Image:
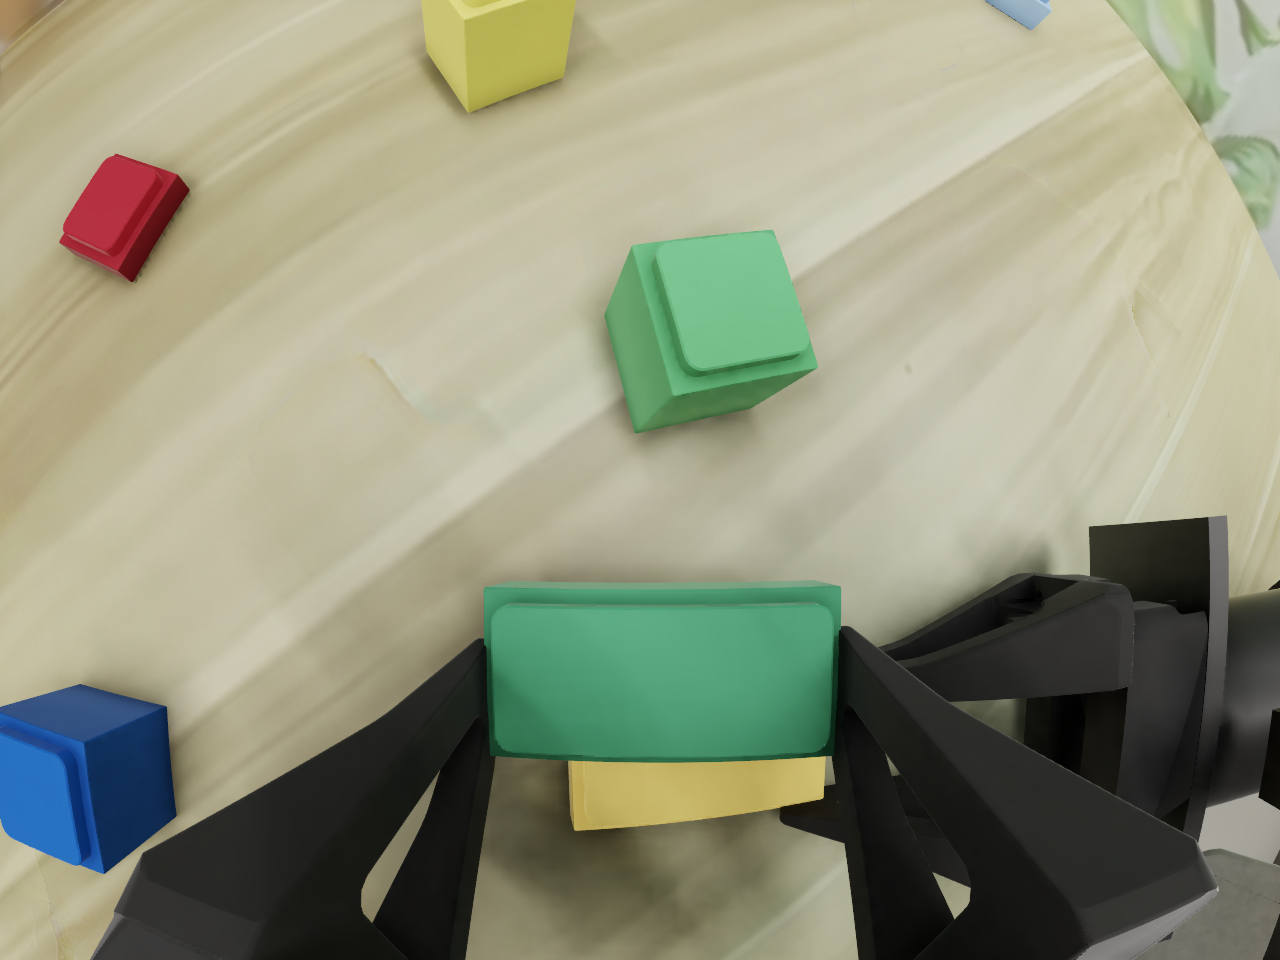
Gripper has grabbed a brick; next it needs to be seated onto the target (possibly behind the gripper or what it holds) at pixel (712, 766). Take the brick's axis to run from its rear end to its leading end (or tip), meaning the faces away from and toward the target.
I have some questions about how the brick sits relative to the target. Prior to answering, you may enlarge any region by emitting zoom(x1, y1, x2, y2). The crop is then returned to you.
zoom(210, 210, 860, 860)
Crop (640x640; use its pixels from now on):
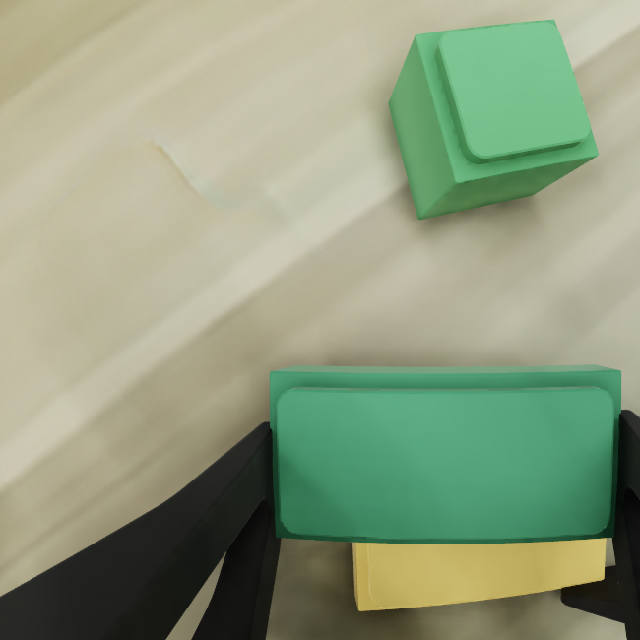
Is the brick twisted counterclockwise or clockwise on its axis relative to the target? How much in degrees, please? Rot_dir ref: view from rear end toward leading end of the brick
1 degree clockwise
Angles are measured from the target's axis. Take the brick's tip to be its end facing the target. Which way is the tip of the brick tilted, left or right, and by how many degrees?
Right, 13 degrees
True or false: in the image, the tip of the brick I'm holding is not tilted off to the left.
True
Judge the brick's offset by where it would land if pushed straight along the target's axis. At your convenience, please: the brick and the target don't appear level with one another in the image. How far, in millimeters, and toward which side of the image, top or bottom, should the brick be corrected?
Toward the bottom, 27.8 mm
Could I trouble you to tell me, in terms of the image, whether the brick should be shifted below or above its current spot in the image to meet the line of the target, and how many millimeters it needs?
Below, 27.8 mm
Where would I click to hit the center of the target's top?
[495, 547]
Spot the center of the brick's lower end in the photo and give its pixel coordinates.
[445, 442]
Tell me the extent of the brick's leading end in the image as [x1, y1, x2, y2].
[294, 364, 596, 509]
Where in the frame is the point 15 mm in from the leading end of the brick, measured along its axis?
[445, 457]
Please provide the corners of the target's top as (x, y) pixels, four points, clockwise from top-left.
[367, 502], [609, 480], [604, 580], [370, 610]
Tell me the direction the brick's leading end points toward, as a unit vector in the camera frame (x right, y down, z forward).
[0.04, 0.10, 0.99]
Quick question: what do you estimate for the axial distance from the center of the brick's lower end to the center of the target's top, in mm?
8.4
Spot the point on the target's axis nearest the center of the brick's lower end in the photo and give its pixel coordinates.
[506, 559]
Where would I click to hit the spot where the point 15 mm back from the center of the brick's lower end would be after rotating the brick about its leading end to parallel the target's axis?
[464, 455]
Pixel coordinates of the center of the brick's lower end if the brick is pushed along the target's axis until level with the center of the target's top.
[436, 435]
